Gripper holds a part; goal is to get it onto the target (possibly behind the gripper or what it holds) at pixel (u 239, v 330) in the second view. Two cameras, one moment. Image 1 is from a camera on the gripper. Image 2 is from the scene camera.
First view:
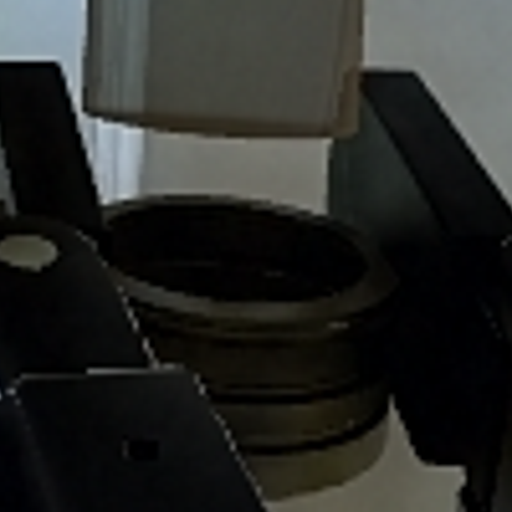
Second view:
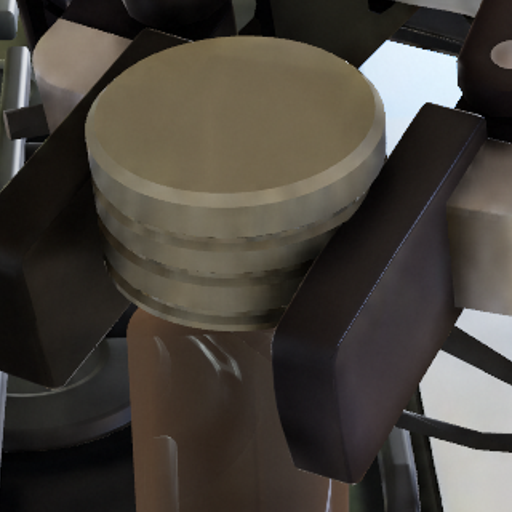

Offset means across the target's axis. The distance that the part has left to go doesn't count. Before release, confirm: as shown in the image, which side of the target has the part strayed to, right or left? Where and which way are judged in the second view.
Right
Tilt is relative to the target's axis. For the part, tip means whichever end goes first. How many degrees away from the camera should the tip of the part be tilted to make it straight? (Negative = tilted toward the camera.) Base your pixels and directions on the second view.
-8°
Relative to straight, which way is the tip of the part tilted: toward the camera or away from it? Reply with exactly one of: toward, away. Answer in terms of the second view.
away
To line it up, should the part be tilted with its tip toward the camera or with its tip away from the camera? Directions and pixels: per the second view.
Tilt it 8° with its tip toward the camera.
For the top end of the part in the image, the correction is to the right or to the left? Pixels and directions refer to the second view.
right
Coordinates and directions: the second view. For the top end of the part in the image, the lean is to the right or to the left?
left
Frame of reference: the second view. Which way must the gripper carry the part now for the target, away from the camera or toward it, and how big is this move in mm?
Away from the camera, 2.0 mm.
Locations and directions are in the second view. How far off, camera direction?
2.0 mm too close to the camera.
